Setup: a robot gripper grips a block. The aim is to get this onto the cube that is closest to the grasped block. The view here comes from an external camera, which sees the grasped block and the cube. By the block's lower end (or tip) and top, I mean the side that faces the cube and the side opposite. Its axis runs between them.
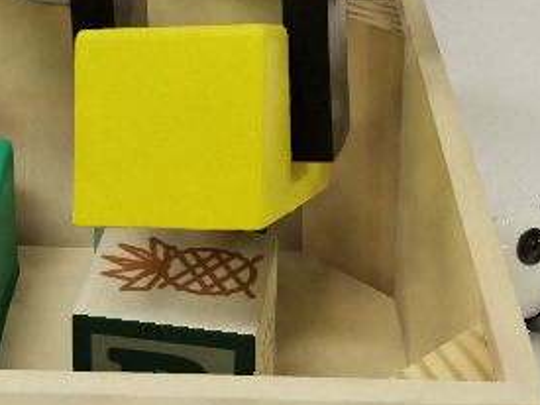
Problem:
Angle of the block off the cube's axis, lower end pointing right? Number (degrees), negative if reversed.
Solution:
1
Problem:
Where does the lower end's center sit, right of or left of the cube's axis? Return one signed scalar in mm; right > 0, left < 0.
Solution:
5.5
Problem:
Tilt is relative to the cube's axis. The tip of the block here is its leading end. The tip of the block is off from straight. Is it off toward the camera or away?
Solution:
toward
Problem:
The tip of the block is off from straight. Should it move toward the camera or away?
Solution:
away
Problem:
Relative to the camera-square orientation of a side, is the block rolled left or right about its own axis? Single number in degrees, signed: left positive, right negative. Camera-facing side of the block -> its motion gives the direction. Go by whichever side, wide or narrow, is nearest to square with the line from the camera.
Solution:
13
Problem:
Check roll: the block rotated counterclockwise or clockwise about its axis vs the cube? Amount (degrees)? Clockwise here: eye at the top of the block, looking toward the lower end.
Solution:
Clockwise, 3°
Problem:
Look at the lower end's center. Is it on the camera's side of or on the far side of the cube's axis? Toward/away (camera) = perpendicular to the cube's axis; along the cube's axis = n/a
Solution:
Camera's side
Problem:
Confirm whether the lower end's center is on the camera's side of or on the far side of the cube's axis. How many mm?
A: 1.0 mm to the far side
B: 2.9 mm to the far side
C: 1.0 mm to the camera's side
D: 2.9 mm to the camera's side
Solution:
D
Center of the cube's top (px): (178, 271)
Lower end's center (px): (211, 206)
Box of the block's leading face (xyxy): [68, 186, 330, 232]
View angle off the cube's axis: 57°
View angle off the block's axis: 83°
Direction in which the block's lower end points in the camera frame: [0.02, 1.00, -0.01]
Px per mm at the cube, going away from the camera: 3.3
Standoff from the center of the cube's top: 14.3 mm
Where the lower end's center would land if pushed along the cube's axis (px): (211, 281)
